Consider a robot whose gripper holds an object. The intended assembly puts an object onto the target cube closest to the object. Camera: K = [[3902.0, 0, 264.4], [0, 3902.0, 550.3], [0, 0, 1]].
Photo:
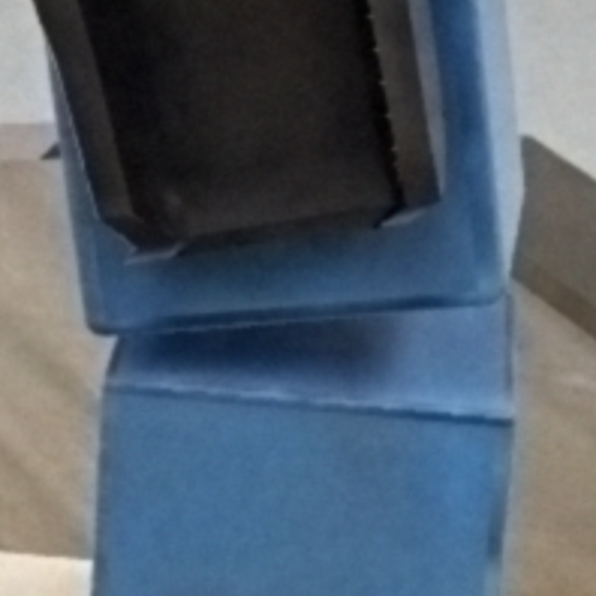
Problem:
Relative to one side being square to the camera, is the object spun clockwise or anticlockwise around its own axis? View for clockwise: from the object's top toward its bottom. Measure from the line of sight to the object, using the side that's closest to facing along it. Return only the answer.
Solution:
clockwise
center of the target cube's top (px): (319, 332)

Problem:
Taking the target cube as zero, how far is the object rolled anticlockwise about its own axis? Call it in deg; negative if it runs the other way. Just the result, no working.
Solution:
-3
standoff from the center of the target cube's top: 0.48 cm

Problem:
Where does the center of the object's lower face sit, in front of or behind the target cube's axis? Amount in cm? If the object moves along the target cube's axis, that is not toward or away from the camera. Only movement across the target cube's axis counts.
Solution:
behind, 0.06 cm

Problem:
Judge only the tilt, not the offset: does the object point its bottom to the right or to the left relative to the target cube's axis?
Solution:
right

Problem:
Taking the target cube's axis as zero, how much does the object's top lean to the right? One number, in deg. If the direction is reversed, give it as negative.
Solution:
-11
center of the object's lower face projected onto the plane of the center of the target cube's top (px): (308, 329)
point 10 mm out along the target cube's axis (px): (328, 203)
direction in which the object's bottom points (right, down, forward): [0.12, 0.93, 0.34]
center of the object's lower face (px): (312, 267)
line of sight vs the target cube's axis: 72 degrees
